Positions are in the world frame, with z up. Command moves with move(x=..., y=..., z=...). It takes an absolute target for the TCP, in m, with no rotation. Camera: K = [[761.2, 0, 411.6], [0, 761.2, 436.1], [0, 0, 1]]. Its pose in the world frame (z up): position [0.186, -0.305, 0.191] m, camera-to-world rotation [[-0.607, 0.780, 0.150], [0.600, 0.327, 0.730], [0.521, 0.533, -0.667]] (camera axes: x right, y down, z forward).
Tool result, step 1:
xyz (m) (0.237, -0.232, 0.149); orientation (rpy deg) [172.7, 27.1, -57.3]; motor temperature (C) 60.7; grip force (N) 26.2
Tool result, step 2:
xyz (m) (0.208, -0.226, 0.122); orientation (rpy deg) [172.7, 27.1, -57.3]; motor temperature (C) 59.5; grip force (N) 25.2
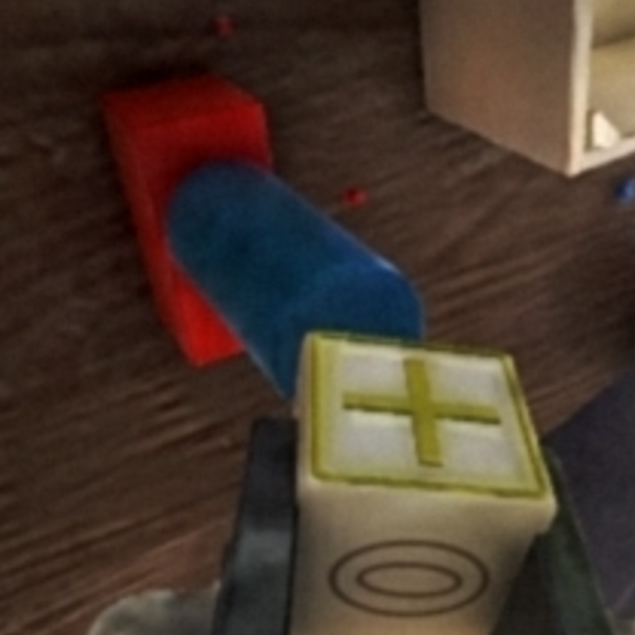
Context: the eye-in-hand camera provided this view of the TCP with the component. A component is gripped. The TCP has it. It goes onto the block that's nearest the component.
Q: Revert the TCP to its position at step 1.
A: move(x=0.237, y=-0.232, z=0.149)
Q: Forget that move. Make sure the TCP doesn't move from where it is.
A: move(x=0.208, y=-0.226, z=0.122)
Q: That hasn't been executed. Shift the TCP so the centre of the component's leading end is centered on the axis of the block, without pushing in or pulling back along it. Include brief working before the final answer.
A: Now at (0.208, -0.226, 0.122)
Move by (-0.004, 0.004, 0.000)
x: 0.208 - 0.004 = 0.204
y: -0.226 + 0.004 = -0.222
z: 0.122 + 0.000 = 0.122
Answer: move(x=0.204, y=-0.222, z=0.122)
